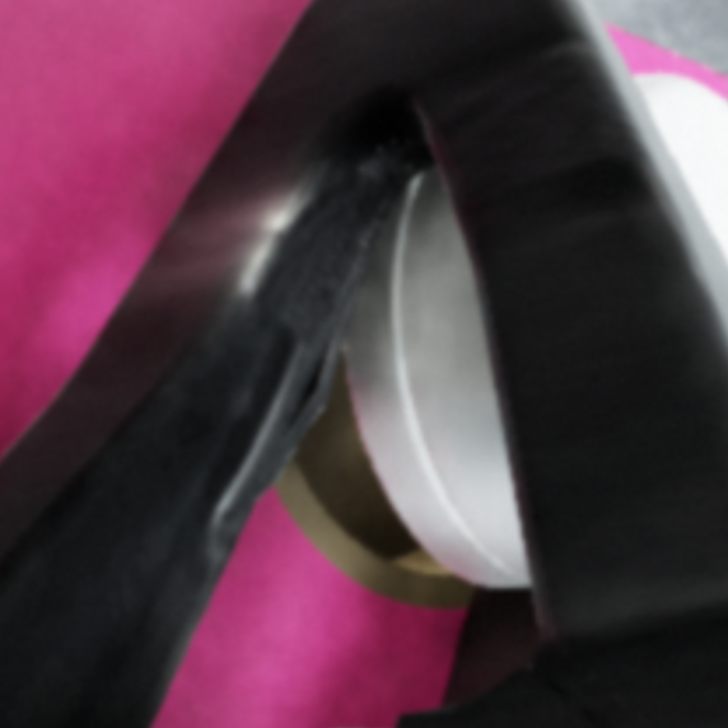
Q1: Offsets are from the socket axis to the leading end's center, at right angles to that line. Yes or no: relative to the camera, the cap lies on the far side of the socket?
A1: No

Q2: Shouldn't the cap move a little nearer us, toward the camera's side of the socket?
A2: No

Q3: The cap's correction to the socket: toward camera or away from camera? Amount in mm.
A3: Away from camera, 6.7 mm.

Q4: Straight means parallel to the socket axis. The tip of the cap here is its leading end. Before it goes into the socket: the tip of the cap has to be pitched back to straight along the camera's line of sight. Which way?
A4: Away from the lens

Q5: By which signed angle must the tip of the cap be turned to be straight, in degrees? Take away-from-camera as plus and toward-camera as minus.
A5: +14°

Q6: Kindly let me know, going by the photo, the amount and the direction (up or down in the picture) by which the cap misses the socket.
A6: Down, 0.6 mm

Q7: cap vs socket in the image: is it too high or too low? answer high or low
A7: low

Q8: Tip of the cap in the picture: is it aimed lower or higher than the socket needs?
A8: lower
